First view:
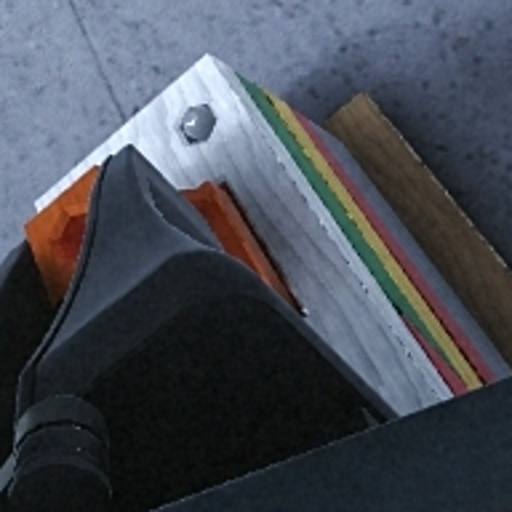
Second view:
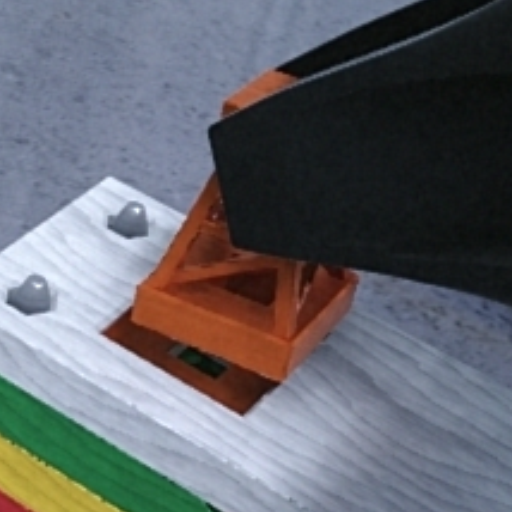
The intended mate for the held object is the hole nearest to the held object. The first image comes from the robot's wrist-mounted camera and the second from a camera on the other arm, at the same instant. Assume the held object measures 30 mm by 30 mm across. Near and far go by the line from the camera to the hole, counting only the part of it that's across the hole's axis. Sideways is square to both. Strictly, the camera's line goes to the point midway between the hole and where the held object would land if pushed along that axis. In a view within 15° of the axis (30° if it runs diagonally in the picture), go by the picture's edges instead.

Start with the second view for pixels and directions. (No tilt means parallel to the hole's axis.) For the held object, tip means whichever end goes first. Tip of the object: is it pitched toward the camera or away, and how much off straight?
Toward, 5°
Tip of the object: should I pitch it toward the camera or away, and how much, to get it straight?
Away, 5°
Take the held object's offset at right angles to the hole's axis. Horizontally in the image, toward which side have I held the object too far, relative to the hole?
The right.
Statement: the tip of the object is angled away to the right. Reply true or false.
true
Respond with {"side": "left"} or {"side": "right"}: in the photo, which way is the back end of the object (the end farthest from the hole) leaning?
{"side": "left"}
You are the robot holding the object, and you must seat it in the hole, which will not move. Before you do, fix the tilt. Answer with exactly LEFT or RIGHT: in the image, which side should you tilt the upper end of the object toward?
RIGHT
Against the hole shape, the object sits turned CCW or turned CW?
CCW
